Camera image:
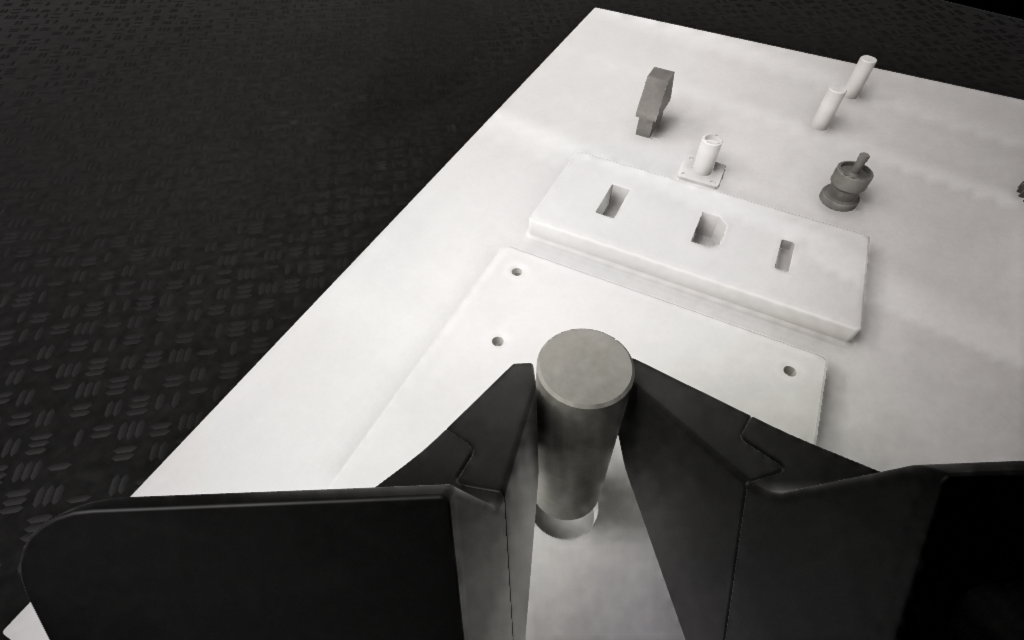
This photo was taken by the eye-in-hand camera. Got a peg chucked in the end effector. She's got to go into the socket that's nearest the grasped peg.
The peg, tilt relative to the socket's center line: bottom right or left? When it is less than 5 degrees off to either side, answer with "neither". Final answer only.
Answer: neither
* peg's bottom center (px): x=565, y=486
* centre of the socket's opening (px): x=563, y=503
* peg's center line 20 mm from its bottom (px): x=572, y=447
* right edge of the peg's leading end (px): x=599, y=496
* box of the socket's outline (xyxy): [529, 470, 597, 538]
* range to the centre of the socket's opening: 14.5 cm
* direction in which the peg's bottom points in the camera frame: [0.01, 0.64, 0.77]
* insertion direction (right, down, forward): [-0.02, 0.63, 0.78]
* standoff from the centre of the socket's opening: 1.11 cm
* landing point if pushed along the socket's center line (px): x=561, y=503
